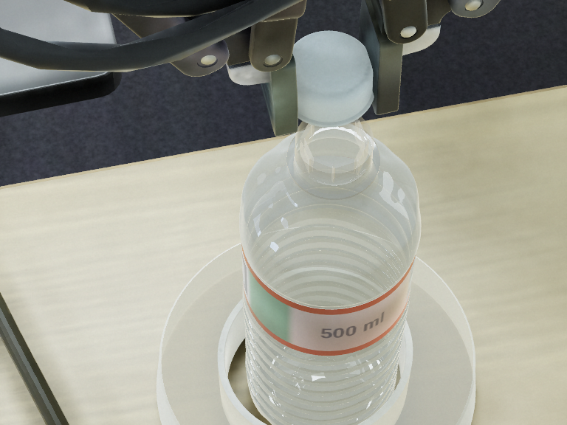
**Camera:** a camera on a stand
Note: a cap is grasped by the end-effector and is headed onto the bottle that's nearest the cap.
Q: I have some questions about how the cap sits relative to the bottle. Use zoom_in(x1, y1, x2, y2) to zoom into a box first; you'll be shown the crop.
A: zoom_in(220, 0, 400, 180)
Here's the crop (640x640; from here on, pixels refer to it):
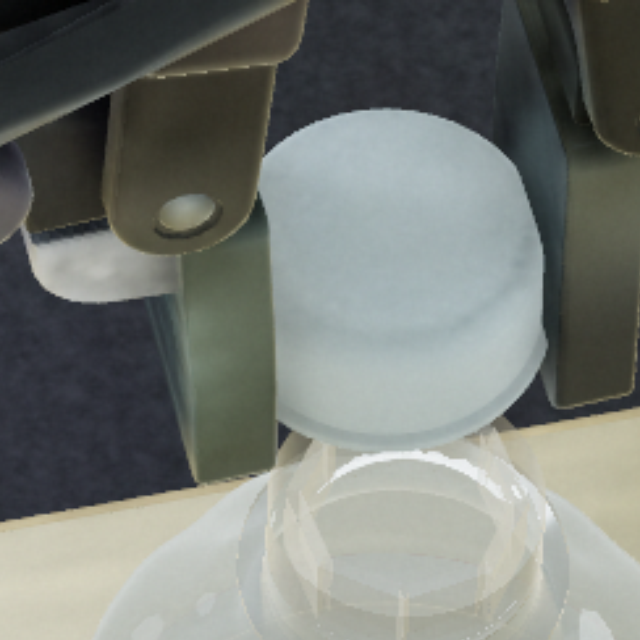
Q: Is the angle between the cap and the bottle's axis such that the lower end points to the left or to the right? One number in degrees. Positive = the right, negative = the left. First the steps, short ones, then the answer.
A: Lower end at [384, 311]
10 mm back along its center line: [386, 245]
If it were straight, that would be at [387, 242]
The difference has a component of 1.1 px to the left
At about 11.88 px/mm, that's 1.1 / 11.88 = 0.1 mm
Its back end leans asin(0.1 / 10) = 1° that way, so its lower end points to the right
Final answer: 1
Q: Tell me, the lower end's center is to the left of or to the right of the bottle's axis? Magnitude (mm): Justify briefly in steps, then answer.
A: Lower end at [384, 311], bottle at [407, 496]
Gap along the axis ≈ 26.4 mm
Pushed straight on, it lands at [376, 481]
Its miss has a component of 31.5 px to the left
Scale that way ≈ 11.11 px/mm
Offset = 31.5 / 11.11 = 2.8 mm
Final answer: 2.8 mm left
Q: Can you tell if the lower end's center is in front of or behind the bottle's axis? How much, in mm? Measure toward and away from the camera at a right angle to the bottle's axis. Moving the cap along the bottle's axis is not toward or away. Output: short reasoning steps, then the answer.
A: Lower end at [384, 311], bottle at [407, 496]
Gap along the axis ≈ 26.4 mm
Pushed straight on, it lands at [376, 481]
Its miss has a component of 12.9 px away from the viewer
Scale that way ≈ 9.28 px/mm
Offset = 12.9 / 9.28 = 1.4 mm
Final answer: 1.4 mm behind
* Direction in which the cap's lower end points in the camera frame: [0.01, 0.48, 0.88]
